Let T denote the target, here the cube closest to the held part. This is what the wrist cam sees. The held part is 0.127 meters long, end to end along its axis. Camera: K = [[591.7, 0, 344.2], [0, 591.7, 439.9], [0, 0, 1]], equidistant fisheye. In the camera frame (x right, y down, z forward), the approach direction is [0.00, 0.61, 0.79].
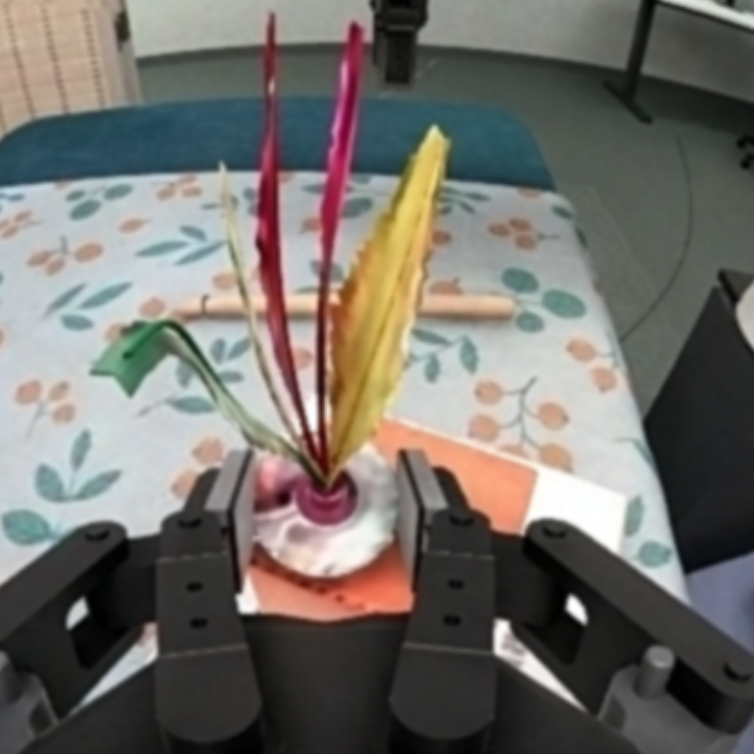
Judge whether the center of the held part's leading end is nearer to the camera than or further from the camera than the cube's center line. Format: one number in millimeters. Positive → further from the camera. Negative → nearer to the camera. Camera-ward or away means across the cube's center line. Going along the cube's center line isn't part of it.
-7.0
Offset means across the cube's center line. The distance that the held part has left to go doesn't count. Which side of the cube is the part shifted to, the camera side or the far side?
The camera side, 7.0 mm.
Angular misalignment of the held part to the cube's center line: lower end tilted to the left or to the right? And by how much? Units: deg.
2° left
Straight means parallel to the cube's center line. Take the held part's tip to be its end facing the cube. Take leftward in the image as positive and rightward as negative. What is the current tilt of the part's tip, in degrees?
2°
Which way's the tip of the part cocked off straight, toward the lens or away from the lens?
Away
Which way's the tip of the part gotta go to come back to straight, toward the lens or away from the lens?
Toward
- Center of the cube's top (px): [401, 513]
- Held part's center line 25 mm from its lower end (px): [329, 475]
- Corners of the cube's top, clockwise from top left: [337, 398], [541, 467], [481, 658], [240, 561]
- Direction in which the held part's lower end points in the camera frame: [-0.02, 0.46, 0.89]
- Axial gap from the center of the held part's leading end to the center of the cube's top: 10.2 mm
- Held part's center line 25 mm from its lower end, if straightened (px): [327, 460]
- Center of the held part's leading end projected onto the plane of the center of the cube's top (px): [330, 529]
